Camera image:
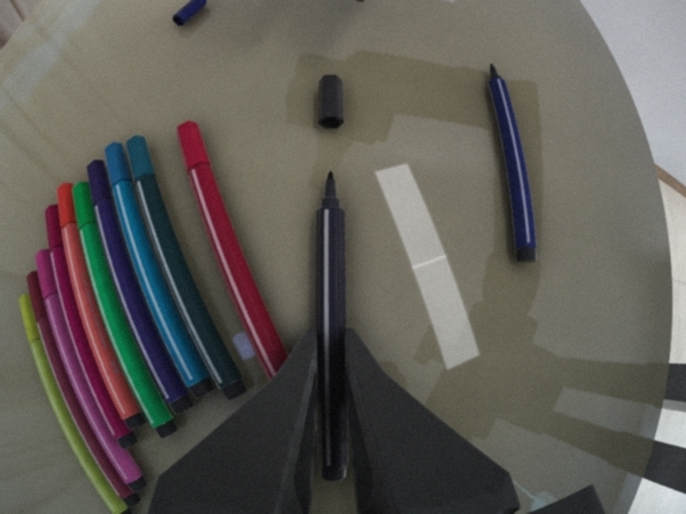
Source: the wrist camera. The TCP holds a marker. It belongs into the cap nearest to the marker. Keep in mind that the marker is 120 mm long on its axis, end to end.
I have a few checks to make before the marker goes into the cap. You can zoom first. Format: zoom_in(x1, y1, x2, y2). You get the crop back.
zoom_in(240, 60, 410, 230)
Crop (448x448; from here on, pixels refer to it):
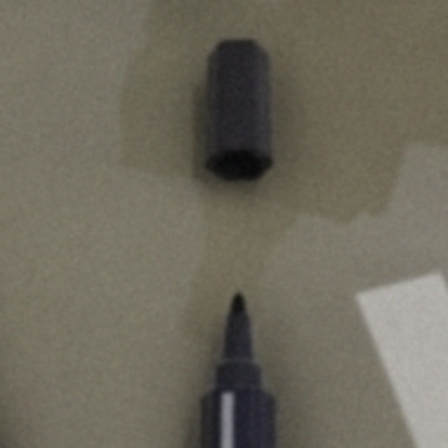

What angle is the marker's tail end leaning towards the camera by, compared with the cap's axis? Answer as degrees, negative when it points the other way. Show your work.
Leading end at (238, 291)
20 mm back along its center line: (238, 412)
If it were straight, that would be at (240, 413)
The difference has a component of 1.2 px towards the camera
At about 2.22 px/mm, that's 1.2 / 2.22 = 0.5 mm
Its tail end leans asin(0.5 / 20) = 1° that way, so its leading end points away from the camera
Final answer: 1

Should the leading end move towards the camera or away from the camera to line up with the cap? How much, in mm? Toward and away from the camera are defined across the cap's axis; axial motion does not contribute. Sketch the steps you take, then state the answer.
Leading end at (238, 291), cap at (239, 165)
Gap along the axis ≈ 24.9 mm
Pushed straight in, it lands at (237, 162)
Its miss has a component of 2.6 px towards the camera
Scale that way ≈ 3.46 px/mm
Offset = 2.6 / 3.46 = 0.8 mm
Final answer: away, 0.8 mm

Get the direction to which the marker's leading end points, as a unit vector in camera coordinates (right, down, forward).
[-0.01, -0.97, 0.22]

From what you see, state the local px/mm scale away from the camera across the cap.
3.4

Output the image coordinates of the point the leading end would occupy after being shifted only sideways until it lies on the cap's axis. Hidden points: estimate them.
(240, 293)

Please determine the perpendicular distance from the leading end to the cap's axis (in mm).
0.8 mm
